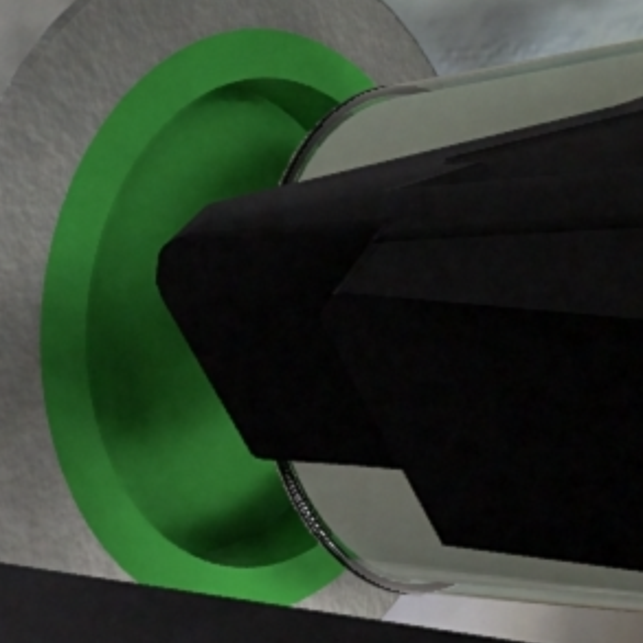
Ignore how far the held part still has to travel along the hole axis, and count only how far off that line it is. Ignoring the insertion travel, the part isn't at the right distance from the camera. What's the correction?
Bring it closer to the camera.

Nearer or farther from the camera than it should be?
farther

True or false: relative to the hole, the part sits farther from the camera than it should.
True

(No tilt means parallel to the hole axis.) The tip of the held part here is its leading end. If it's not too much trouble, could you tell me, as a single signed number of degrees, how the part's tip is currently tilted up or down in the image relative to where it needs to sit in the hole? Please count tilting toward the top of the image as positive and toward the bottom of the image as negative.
-6°

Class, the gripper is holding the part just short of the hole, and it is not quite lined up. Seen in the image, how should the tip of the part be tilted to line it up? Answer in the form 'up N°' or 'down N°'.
up 6°

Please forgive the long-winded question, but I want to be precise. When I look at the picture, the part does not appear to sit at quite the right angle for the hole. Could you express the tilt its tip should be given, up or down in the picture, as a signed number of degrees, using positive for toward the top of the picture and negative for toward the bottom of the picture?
+6°
